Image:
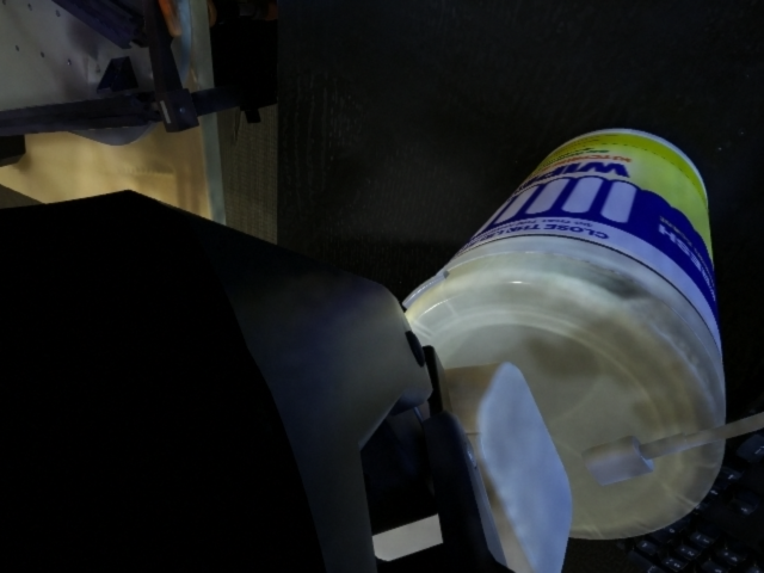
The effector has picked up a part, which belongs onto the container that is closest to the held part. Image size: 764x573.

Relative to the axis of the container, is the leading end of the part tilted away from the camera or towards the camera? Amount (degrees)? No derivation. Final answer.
1 degree away

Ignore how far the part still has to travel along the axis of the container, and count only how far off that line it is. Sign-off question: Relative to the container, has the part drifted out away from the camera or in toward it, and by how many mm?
In toward the camera, 23.1 mm

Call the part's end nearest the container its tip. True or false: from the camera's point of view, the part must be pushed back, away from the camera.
True

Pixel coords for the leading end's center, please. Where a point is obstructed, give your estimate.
(464, 426)

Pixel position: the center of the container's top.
(526, 420)

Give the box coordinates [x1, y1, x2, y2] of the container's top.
[385, 274, 721, 541]

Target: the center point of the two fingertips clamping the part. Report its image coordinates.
(434, 453)

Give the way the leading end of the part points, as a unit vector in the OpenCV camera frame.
[0.47, -0.44, 0.77]

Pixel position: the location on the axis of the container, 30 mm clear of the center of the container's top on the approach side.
(498, 490)

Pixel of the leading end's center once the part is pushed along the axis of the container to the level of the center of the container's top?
(506, 348)

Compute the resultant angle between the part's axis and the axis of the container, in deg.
1
